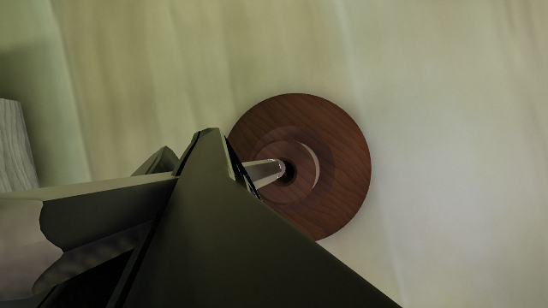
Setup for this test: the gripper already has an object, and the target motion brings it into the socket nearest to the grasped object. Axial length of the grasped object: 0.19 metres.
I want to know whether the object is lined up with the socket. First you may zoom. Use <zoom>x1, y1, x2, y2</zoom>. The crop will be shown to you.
<zoom>230, 110, 330, 210</zoom>
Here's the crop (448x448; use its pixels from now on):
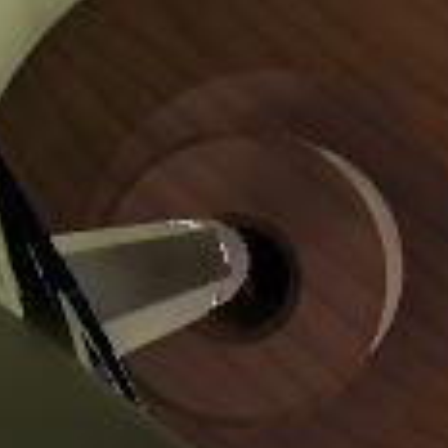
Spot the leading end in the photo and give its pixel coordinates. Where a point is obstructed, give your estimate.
(210, 261)
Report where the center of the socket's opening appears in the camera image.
(235, 278)
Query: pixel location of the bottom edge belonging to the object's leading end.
(210, 300)
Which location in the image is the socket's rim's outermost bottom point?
(235, 338)
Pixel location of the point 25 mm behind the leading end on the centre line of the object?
(174, 271)
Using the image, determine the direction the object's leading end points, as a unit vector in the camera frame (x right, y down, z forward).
[0.12, -0.01, 0.99]
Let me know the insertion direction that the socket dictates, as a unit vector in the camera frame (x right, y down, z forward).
[0.12, 0.00, 0.99]
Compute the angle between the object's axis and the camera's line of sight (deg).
7
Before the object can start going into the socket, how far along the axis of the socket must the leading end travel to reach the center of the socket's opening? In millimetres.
Hard to tell from nearly end-on: about 0 to 18 mm. A side view would help.
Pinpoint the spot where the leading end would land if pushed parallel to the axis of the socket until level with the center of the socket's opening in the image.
(212, 260)
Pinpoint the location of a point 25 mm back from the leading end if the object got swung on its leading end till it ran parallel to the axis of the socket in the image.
(173, 269)
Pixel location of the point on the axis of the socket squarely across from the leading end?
(234, 279)
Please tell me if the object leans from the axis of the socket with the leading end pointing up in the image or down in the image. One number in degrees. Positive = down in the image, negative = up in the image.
0
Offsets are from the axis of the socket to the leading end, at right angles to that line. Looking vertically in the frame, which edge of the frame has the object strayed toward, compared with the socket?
The top edge
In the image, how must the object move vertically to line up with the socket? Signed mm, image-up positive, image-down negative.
-1.5 mm
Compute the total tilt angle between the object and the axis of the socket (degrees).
0
